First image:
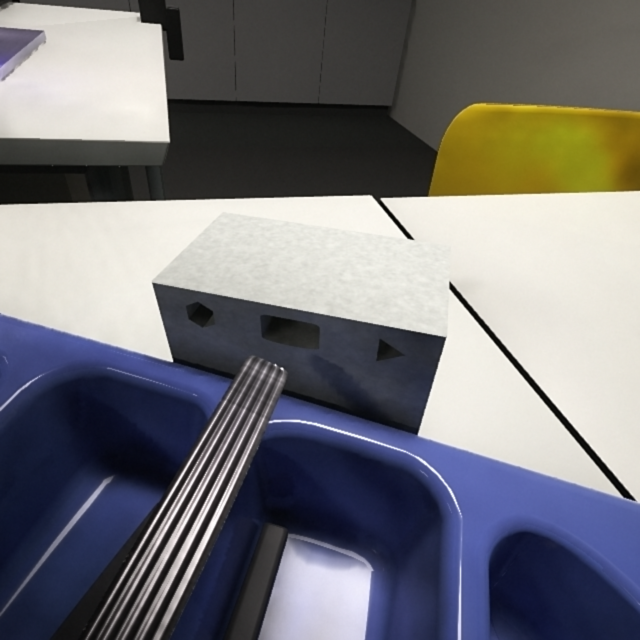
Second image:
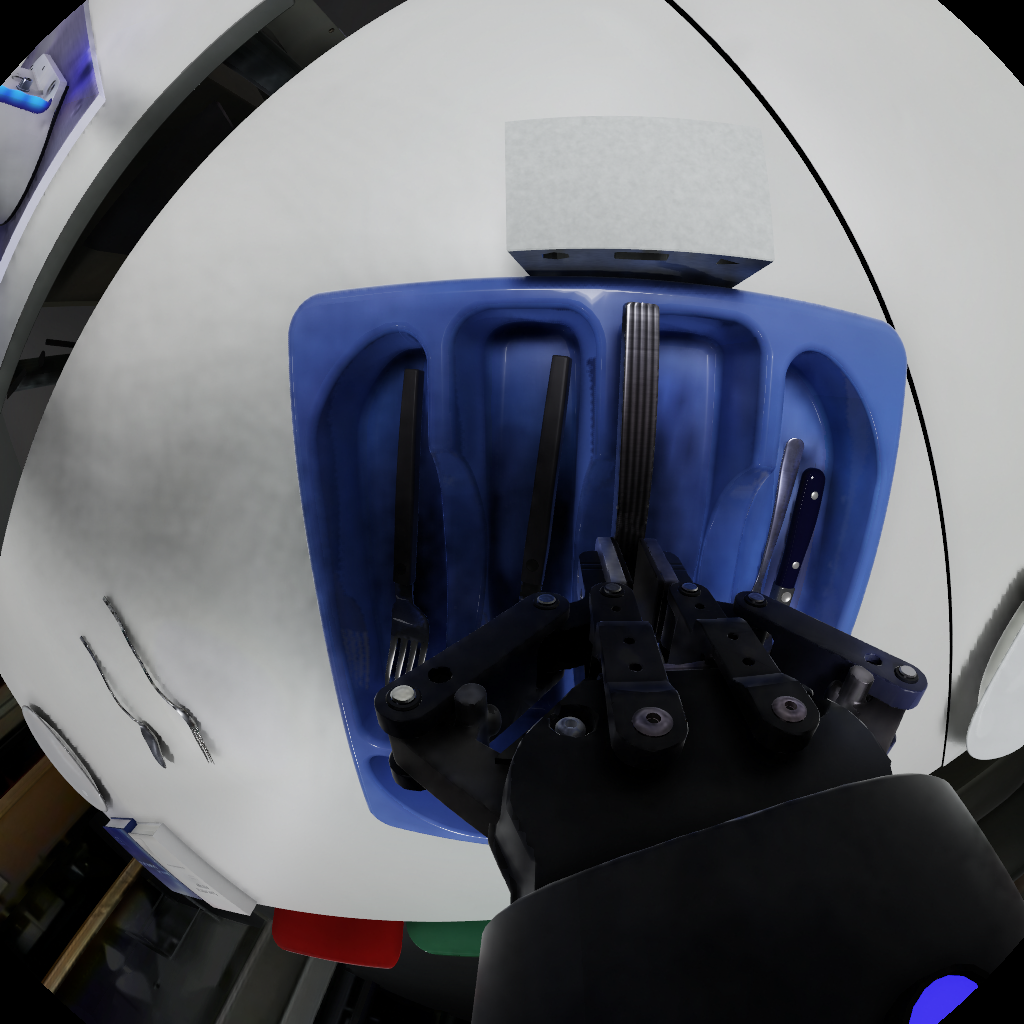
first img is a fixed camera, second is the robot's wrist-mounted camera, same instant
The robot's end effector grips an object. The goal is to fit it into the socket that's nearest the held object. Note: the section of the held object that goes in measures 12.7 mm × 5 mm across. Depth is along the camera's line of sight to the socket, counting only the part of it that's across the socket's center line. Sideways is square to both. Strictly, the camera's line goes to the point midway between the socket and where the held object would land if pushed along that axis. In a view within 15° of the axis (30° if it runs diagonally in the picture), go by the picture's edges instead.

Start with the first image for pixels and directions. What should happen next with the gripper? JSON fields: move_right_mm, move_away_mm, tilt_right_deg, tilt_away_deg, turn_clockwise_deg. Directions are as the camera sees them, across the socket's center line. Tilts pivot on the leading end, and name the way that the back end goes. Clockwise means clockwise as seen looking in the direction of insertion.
{"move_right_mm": 1.2, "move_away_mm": 1.6, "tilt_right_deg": 1, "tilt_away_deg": -1, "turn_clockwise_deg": -19}
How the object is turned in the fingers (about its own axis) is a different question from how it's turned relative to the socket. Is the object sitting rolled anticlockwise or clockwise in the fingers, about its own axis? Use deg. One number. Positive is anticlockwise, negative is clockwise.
-10.8
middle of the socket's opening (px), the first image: (289, 332)
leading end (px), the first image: (267, 367)
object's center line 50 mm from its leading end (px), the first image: (162, 567)
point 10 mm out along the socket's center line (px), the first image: (278, 355)
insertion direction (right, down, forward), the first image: [0.25, -0.61, 0.75]
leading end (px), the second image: (641, 303)
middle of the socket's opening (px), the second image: (641, 256)
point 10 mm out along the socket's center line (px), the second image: (642, 284)
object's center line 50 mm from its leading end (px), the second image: (635, 451)
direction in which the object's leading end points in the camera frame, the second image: [0.00, -0.95, -0.33]
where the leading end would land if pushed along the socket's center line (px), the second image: (640, 254)
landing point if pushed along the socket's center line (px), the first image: (287, 327)
